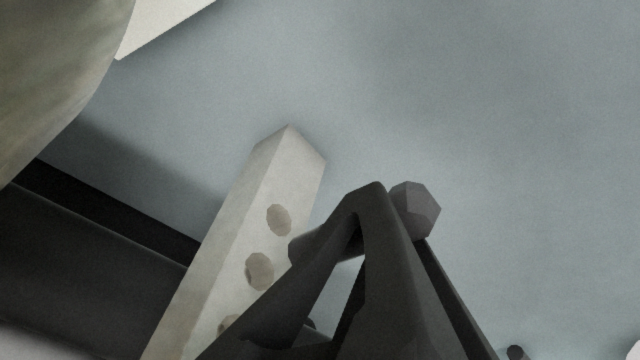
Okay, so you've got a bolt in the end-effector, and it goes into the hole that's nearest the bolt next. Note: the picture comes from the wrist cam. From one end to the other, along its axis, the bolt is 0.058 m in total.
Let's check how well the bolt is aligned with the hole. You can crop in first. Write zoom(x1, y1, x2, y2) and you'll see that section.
zoom(180, 40, 500, 360)
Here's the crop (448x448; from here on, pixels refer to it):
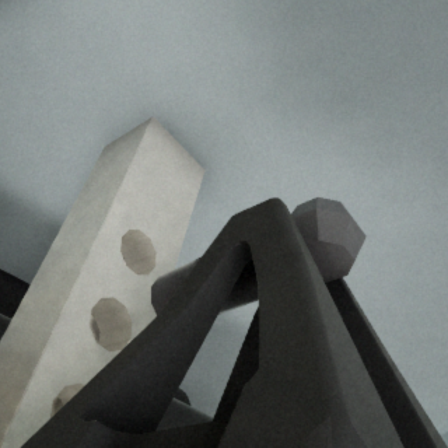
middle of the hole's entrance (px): [111, 323]
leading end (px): [170, 302]
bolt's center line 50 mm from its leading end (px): [326, 238]
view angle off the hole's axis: 41.5 degrees
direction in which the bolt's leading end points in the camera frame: [-0.75, 0.40, 0.52]
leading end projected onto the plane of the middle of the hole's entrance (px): [100, 325]
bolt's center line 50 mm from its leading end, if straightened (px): [327, 251]
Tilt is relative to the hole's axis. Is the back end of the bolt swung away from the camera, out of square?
Yes
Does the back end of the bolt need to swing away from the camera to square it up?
No
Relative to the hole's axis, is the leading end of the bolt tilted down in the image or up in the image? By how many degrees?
down, 3.3 degrees
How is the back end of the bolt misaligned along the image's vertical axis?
Tilted up
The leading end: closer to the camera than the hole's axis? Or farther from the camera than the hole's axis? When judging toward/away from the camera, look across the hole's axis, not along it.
closer
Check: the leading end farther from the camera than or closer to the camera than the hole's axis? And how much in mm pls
closer, 4.7 mm
